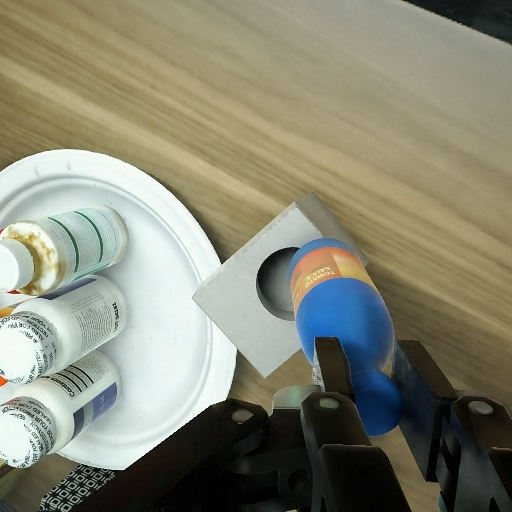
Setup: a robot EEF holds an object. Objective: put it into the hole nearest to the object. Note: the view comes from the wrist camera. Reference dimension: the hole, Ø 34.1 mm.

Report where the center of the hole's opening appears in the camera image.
[293, 284]
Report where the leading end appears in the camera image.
[325, 272]
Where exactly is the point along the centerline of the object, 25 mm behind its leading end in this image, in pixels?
[332, 293]
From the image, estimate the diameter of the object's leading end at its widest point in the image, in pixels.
75 px
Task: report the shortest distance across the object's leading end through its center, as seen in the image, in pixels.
70 px
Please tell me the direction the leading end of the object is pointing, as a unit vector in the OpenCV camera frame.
[-0.01, -0.31, 0.95]
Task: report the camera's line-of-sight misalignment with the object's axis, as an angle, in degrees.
20.8 deg
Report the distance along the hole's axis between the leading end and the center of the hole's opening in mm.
Hard to tell when looking along the axis: probably 0 to 24 mm. A side view would help.
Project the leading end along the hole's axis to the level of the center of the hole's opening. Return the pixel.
[324, 270]
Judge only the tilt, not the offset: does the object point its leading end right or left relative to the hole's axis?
left
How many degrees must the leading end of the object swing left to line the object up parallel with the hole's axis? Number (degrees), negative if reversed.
-2.4
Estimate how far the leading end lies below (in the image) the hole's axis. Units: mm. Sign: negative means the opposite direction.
-6
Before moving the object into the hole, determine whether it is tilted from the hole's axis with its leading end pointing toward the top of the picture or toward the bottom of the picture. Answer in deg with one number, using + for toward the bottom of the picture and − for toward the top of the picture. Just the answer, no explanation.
-9.7
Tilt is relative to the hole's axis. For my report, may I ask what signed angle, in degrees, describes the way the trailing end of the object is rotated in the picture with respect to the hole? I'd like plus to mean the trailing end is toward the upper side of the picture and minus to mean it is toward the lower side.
-9.7°
